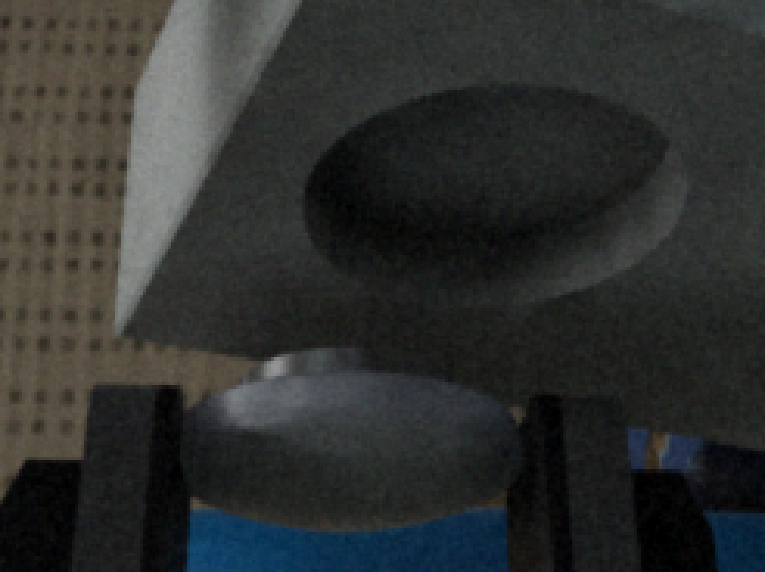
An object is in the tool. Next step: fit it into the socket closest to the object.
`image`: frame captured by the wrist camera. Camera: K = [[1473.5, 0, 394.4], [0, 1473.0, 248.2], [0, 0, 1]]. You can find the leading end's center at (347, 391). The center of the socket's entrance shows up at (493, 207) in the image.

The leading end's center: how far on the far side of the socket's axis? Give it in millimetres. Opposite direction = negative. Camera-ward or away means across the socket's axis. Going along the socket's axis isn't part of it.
17
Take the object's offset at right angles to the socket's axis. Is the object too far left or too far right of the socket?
left
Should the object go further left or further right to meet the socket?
right
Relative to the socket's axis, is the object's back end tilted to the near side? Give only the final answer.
No
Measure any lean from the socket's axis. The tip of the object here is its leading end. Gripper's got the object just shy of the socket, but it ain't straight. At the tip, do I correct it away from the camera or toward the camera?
Away
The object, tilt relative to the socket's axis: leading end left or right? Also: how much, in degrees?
Right, 1 degree
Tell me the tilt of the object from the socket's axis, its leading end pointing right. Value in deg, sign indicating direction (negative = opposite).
1
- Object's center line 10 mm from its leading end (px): (347, 501)
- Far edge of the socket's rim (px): (490, 306)
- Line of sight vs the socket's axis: 55 degrees
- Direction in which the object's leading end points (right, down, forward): [-0.02, -0.89, 0.46]
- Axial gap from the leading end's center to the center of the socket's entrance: 7 mm
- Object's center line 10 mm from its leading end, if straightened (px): (348, 497)
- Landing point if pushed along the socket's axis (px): (346, 325)
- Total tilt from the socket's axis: 6 degrees
